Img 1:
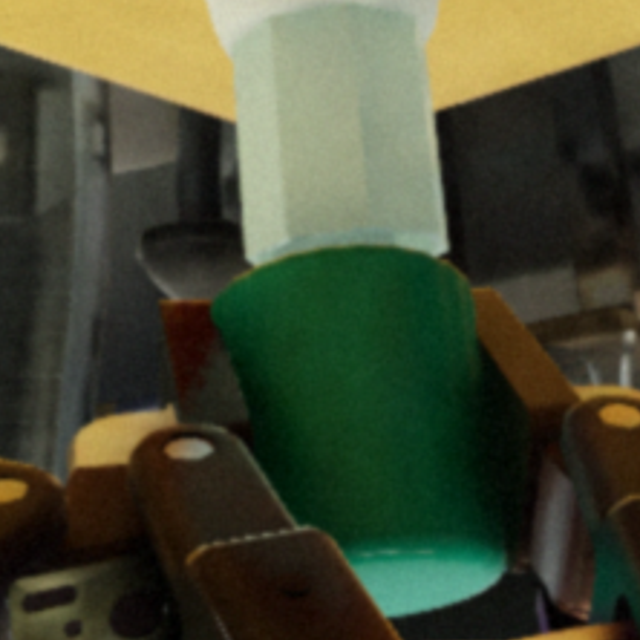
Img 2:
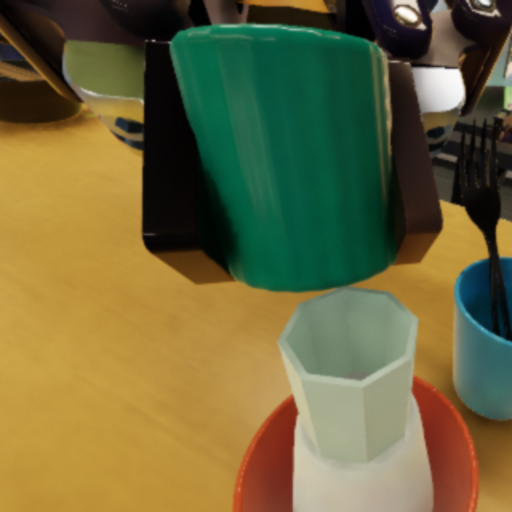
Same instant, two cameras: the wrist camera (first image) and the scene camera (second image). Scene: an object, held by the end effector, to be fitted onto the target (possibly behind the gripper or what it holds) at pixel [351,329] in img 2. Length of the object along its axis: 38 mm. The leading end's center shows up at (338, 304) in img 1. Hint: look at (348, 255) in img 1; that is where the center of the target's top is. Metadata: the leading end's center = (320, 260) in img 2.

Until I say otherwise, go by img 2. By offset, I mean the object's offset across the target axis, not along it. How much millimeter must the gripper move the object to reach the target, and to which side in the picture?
4.9 mm to the right
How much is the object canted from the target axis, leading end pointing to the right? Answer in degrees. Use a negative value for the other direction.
2
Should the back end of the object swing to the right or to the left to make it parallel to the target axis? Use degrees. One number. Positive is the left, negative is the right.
-2
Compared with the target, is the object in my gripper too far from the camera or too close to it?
It's too far from the camera.
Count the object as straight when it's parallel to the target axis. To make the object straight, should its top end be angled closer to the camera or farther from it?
It should be angled closer to the camera.
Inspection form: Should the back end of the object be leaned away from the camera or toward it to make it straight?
The back end should be leaned 15° toward the camera.
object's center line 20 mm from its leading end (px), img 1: (354, 449)
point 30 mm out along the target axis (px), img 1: (365, 468)
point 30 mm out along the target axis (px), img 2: (341, 196)
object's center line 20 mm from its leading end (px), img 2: (305, 162)
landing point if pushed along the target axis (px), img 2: (325, 293)
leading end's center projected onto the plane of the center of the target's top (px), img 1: (332, 233)
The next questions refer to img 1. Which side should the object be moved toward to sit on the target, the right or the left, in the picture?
right
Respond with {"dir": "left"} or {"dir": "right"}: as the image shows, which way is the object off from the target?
{"dir": "left"}
